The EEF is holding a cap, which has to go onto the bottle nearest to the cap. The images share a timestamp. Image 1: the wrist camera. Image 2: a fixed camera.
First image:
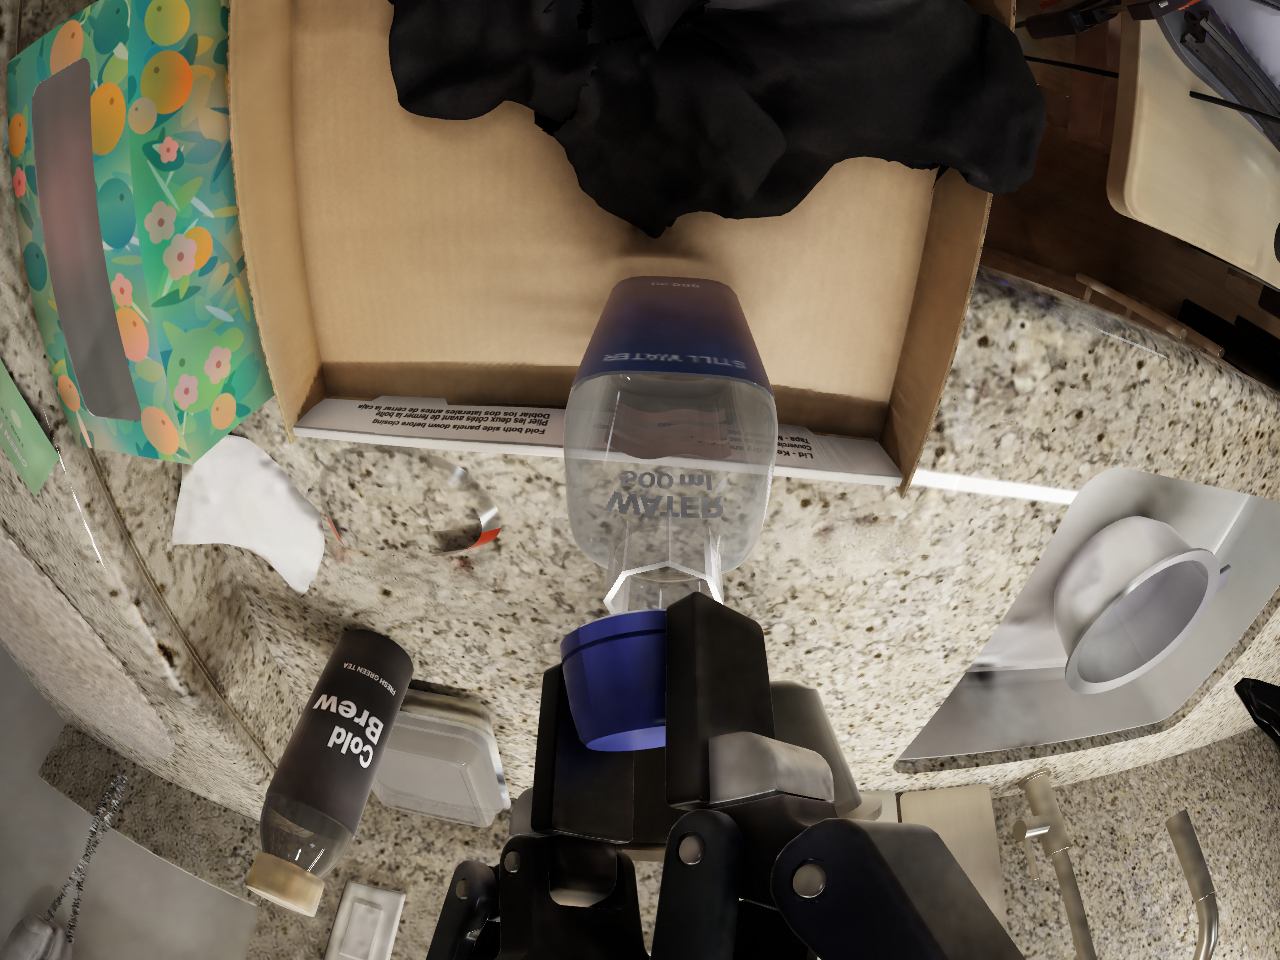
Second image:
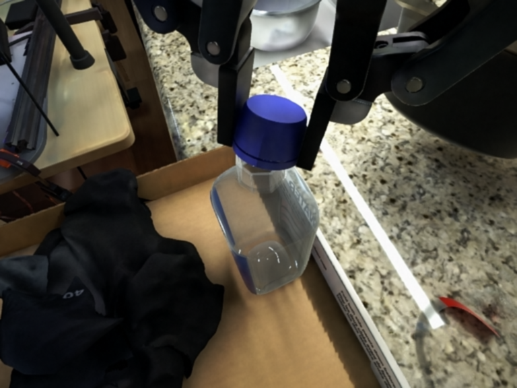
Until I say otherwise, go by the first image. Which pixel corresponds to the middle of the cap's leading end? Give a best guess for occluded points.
(635, 637)

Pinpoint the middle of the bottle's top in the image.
(664, 605)

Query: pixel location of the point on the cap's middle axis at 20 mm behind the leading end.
(649, 731)

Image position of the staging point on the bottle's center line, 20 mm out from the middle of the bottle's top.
(662, 680)

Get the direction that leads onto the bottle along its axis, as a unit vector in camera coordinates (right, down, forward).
[0.05, -0.56, 0.83]

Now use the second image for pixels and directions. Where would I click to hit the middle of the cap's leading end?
(266, 151)

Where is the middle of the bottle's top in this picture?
(260, 154)

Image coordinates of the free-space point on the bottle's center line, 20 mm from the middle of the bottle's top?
(258, 126)

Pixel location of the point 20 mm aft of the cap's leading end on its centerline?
(276, 111)

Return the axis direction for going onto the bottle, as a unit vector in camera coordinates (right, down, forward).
[0.05, 0.50, 0.86]

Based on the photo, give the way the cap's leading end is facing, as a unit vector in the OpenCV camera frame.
[-0.19, 0.74, 0.65]

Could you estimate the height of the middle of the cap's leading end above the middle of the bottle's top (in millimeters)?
9 mm

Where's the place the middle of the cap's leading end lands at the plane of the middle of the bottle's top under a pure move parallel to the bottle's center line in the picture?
(266, 162)

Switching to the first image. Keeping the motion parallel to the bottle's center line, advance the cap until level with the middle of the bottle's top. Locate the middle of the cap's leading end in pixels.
(638, 606)

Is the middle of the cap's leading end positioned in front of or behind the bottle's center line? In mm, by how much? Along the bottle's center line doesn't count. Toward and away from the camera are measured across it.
behind, 1 mm

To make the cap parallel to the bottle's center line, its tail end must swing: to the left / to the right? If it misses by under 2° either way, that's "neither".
left

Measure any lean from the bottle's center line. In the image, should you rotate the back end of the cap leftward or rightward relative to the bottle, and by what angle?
Leftward, 11°

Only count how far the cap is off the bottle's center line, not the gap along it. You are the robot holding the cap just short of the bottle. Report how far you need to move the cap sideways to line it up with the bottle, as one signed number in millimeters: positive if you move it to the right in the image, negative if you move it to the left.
+6 mm

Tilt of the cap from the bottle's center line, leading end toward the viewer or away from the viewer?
toward

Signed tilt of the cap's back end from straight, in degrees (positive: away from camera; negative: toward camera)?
+20°

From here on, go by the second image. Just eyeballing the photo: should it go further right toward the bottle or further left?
It should go further left.

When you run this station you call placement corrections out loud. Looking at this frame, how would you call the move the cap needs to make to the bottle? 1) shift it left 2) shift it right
1

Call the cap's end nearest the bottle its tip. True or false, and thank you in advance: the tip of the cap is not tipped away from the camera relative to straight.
True

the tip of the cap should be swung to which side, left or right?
right
